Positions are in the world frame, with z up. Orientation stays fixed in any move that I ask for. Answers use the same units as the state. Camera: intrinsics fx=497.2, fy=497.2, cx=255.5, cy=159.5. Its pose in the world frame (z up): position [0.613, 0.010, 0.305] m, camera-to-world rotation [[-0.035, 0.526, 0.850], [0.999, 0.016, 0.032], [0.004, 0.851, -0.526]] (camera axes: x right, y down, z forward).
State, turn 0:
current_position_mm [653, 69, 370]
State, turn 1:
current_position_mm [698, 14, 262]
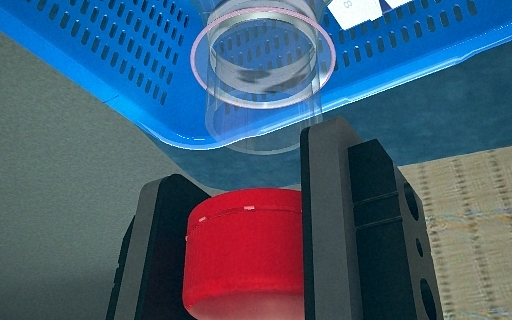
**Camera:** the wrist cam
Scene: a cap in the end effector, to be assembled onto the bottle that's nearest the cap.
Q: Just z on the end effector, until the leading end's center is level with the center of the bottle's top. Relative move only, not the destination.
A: [0, 0, -22]
